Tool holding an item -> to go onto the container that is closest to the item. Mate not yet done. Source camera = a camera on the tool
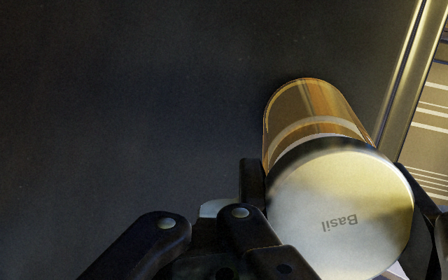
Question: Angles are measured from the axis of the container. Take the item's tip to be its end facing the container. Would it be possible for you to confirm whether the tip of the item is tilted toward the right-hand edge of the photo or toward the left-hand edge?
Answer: It is tilted toward the left-hand edge.

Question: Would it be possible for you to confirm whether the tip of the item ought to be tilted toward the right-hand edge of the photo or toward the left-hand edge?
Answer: It ought to be tilted toward the right-hand edge.

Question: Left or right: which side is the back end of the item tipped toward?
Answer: Right

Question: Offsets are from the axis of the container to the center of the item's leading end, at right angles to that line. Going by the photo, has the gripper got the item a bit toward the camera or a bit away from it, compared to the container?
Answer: A bit toward the camera, 1.9 mm.
